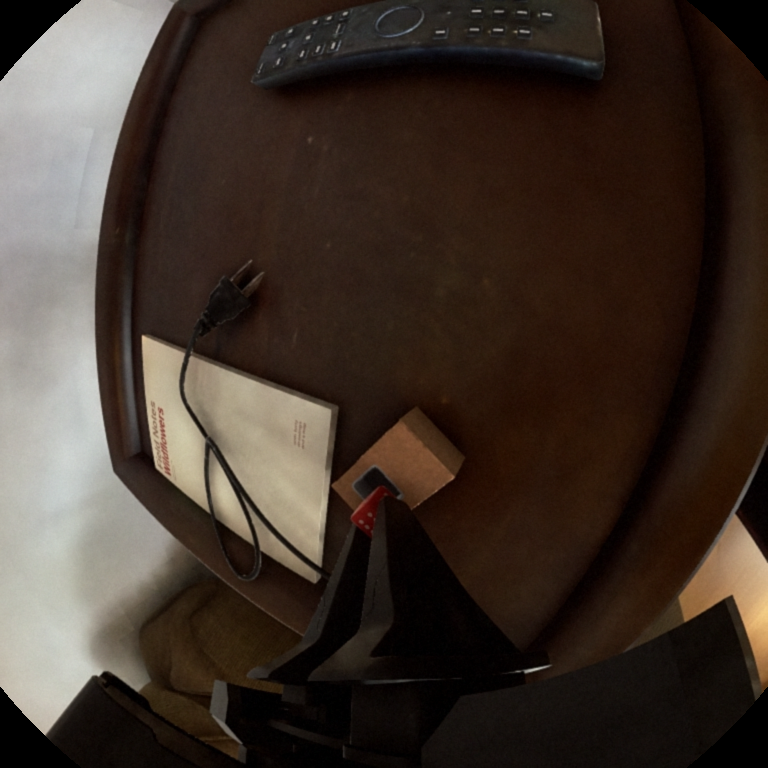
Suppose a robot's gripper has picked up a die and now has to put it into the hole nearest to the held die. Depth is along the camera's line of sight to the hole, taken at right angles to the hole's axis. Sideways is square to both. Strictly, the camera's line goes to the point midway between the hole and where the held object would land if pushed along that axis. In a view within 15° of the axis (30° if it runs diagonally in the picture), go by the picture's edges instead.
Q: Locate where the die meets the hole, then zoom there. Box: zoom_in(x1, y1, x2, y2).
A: zoom_in(330, 450, 460, 580)
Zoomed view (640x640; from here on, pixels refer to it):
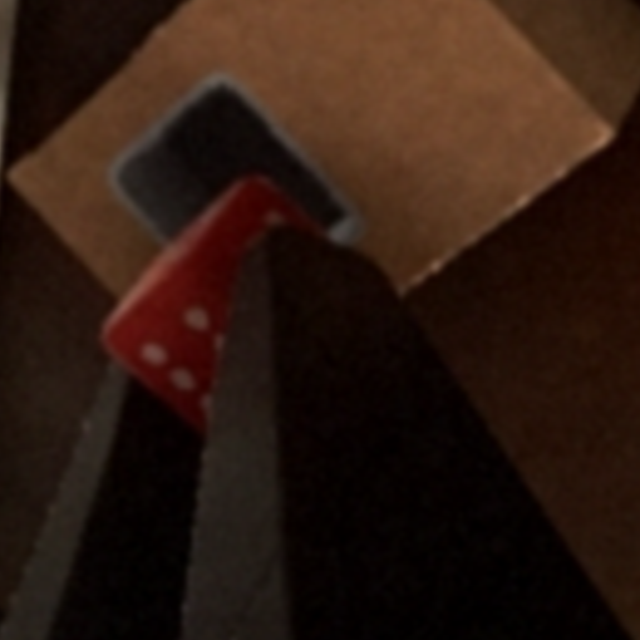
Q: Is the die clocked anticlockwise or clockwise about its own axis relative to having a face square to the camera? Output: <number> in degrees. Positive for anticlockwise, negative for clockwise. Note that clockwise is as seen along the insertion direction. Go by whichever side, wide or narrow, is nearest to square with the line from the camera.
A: -12
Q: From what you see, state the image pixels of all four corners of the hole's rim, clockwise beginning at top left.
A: [109, 177], [222, 75], [362, 225], [240, 316]
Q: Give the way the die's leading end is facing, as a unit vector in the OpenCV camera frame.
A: [0.36, -0.26, 0.89]
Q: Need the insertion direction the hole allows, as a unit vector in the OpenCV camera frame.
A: [0.42, -0.20, 0.88]
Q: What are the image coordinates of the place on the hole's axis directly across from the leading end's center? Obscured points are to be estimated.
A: [222, 210]
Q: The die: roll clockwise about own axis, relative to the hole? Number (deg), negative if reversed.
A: -2
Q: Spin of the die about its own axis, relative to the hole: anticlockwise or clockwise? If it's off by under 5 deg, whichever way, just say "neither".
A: neither
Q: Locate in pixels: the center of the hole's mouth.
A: [231, 201]
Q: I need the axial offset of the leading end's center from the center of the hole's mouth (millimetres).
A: 1.7 mm
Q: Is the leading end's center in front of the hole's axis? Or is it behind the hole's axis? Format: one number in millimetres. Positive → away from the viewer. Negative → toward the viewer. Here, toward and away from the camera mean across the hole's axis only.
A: +0.9
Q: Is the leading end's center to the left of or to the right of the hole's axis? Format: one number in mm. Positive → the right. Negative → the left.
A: +5.9
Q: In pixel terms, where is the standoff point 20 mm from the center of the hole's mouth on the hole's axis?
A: [113, 323]
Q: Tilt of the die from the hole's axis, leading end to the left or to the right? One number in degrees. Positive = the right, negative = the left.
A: -5
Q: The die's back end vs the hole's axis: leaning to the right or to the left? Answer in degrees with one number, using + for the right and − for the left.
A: +5
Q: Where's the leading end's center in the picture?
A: [270, 263]
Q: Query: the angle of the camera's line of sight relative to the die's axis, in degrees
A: 41 deg
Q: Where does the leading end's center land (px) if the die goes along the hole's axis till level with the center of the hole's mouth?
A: [279, 253]
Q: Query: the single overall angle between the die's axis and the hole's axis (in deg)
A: 5 deg
